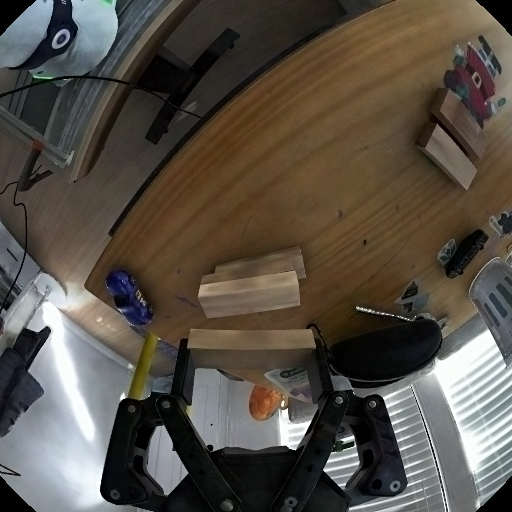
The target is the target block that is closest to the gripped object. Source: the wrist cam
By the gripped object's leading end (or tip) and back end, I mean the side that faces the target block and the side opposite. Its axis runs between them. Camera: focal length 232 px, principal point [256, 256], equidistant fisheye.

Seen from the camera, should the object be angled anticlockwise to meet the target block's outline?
Yes

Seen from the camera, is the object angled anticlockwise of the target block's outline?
No

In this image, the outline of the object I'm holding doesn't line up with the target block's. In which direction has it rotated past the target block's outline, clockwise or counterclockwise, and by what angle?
Clockwise, 12°.

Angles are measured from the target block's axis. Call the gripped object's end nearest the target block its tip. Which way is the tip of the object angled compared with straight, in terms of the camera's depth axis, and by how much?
Away from the camera, 2°

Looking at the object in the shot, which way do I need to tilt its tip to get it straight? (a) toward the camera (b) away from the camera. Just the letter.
a
